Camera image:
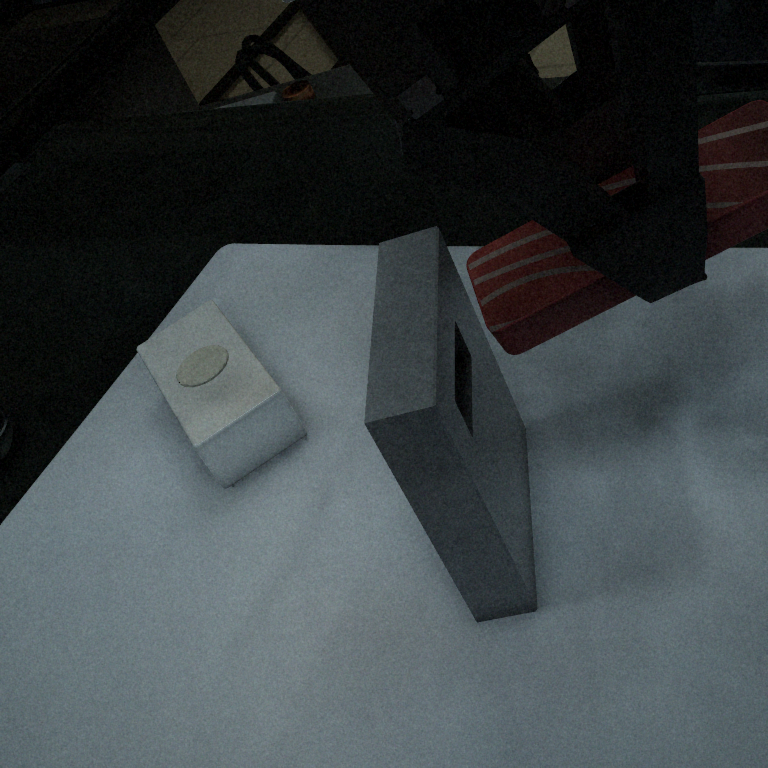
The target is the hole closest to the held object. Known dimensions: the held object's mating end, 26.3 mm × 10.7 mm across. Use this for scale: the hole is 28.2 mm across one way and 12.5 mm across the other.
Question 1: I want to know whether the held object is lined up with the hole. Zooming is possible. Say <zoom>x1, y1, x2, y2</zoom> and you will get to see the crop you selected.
<zoom>308, 70, 768, 530</zoom>
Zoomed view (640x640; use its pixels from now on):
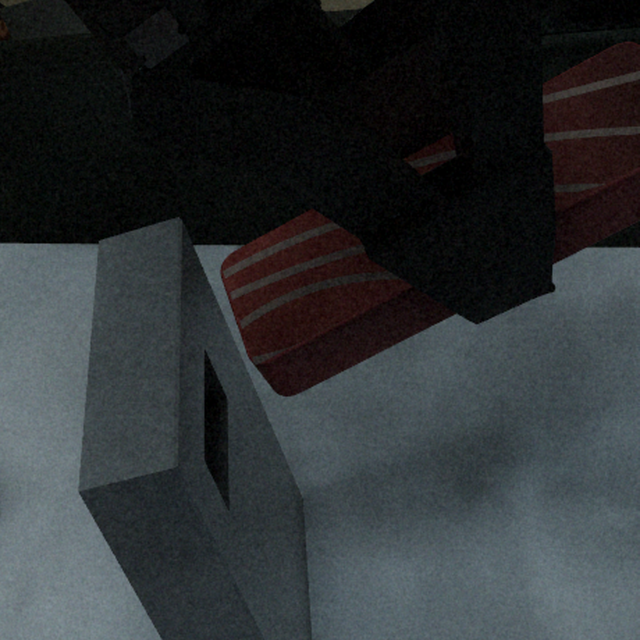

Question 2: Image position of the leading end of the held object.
[246, 331]

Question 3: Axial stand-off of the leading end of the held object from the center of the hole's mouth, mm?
9 mm

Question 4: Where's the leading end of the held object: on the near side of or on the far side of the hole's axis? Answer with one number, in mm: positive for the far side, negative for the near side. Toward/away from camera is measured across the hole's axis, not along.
-1

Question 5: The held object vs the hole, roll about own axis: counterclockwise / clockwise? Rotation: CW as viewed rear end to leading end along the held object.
counterclockwise

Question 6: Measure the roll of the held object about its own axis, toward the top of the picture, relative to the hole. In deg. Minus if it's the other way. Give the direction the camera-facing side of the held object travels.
-10

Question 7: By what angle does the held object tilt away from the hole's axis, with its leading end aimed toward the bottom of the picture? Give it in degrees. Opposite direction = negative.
12

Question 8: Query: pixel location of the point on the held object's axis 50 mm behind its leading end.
[525, 185]

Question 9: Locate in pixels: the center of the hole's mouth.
[216, 427]

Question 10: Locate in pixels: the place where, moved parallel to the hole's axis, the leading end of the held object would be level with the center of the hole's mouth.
[193, 346]

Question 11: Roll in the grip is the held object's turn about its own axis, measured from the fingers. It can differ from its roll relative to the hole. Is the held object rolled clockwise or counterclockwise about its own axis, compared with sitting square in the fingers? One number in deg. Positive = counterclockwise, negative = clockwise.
11
